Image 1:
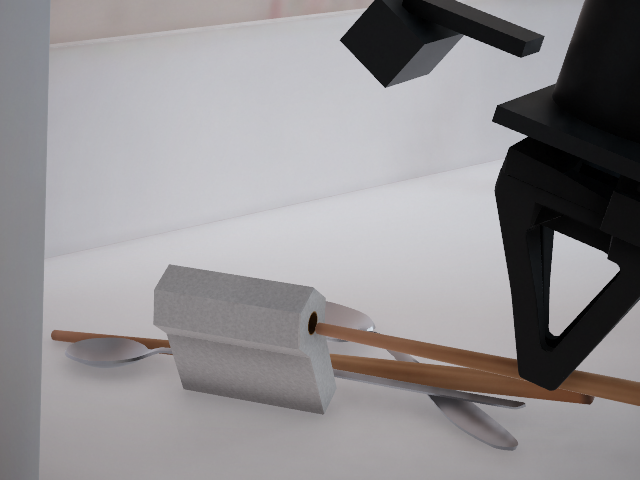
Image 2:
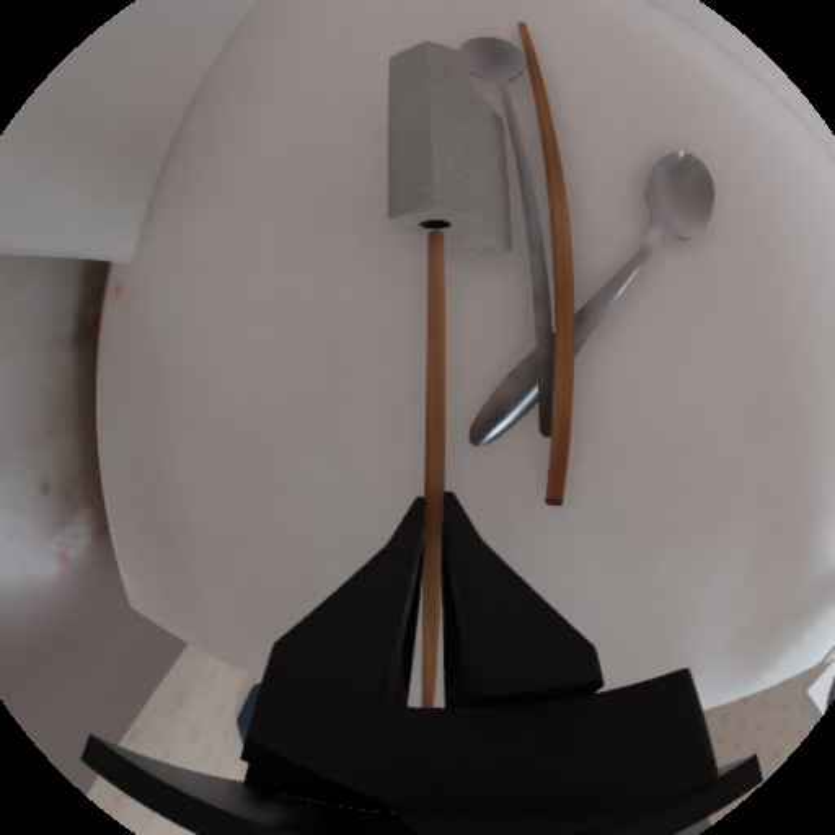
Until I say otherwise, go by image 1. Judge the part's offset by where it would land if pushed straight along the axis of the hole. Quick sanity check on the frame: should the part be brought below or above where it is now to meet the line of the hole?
Above
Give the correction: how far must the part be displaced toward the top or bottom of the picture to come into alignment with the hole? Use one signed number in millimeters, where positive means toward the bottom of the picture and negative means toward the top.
-1 mm
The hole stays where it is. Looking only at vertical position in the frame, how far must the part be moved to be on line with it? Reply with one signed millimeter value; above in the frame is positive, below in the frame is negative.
+1 mm
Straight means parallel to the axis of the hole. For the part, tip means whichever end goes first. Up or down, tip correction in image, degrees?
Down 2°
